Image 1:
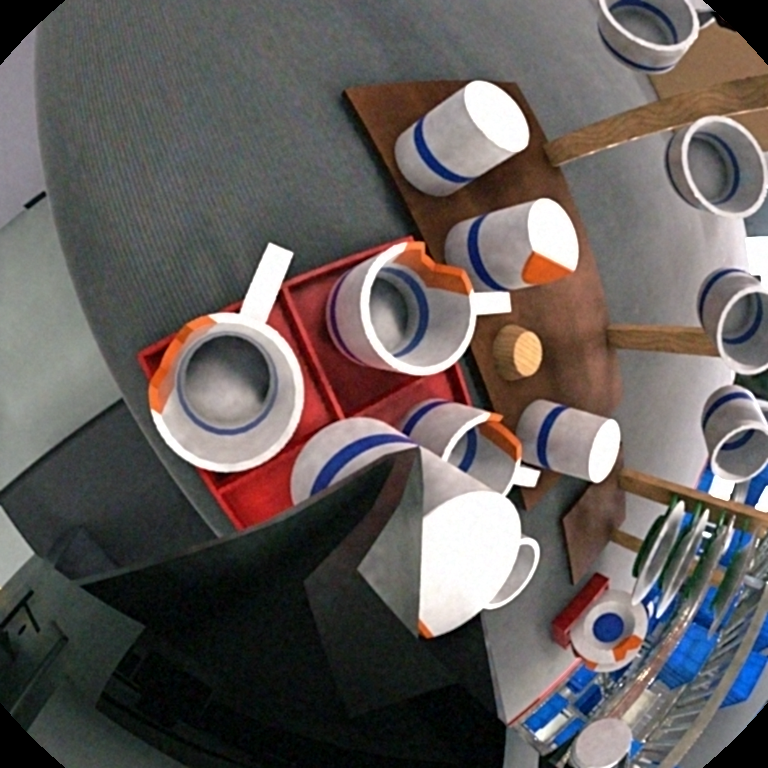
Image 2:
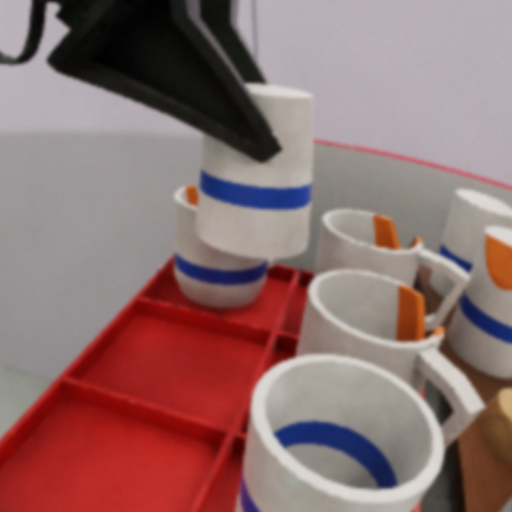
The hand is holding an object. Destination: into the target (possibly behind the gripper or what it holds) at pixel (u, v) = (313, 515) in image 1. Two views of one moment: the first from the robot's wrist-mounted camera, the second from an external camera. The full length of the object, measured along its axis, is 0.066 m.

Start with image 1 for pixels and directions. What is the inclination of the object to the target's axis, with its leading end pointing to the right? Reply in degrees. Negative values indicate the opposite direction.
-1
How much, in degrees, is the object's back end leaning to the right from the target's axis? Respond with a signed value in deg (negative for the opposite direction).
1
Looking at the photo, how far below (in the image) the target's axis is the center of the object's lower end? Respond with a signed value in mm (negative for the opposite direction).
-40.4
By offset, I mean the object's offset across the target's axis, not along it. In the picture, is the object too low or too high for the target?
It's too high in the picture.
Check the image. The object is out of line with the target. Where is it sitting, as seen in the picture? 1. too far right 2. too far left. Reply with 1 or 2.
1
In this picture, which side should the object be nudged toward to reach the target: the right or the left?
It should be nudged toward the left.
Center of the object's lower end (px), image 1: [355, 481]
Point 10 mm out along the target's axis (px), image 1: [318, 523]
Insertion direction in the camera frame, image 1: [-0.43, -0.12, 0.90]
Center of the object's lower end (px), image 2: [251, 234]
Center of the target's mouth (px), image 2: [177, 352]
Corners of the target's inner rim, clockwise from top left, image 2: [137, 298], [272, 331], [230, 428], [65, 376]
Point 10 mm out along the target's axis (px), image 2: [177, 334]
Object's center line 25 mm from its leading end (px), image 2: [255, 181]
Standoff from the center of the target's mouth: 50.1 mm
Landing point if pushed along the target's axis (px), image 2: [242, 327]
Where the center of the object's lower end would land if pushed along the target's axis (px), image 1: [321, 445]
